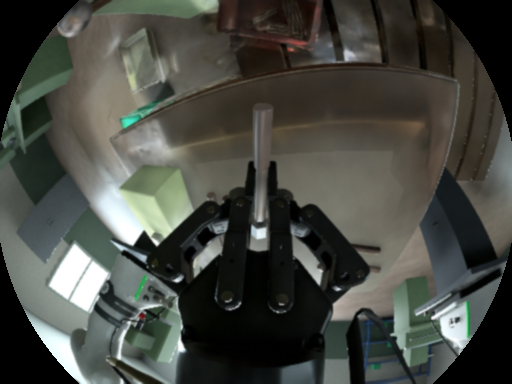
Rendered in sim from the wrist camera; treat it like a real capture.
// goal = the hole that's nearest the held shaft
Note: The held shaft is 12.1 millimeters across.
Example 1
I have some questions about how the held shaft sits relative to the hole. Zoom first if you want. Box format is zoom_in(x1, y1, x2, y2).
zoom_in(210, 160, 310, 260)
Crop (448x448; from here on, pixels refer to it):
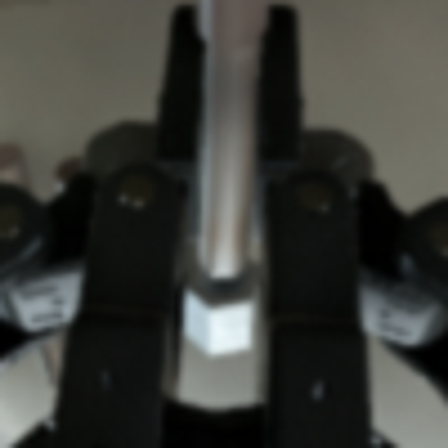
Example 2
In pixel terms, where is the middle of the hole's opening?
[222, 275]
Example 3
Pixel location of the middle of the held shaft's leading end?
[223, 258]
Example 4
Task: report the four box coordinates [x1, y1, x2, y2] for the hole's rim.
[197, 256, 246, 295]
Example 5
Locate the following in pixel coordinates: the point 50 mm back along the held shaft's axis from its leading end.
[228, 124]
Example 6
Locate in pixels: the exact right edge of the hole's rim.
[247, 276]
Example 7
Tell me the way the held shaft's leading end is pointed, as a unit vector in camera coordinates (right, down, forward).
[0.00, 0.64, 0.77]
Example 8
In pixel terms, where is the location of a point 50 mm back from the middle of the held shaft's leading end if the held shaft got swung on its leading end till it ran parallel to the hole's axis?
[226, 99]
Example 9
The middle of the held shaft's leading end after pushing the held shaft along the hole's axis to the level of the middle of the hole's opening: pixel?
[223, 287]
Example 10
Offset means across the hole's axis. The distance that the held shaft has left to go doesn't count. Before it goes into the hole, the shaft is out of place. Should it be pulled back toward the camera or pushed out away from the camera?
Pushed out
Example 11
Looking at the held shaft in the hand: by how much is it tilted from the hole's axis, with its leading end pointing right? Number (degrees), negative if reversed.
-1
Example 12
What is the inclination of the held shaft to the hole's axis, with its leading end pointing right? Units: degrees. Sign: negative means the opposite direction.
-1
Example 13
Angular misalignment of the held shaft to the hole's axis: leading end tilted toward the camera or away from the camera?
Away
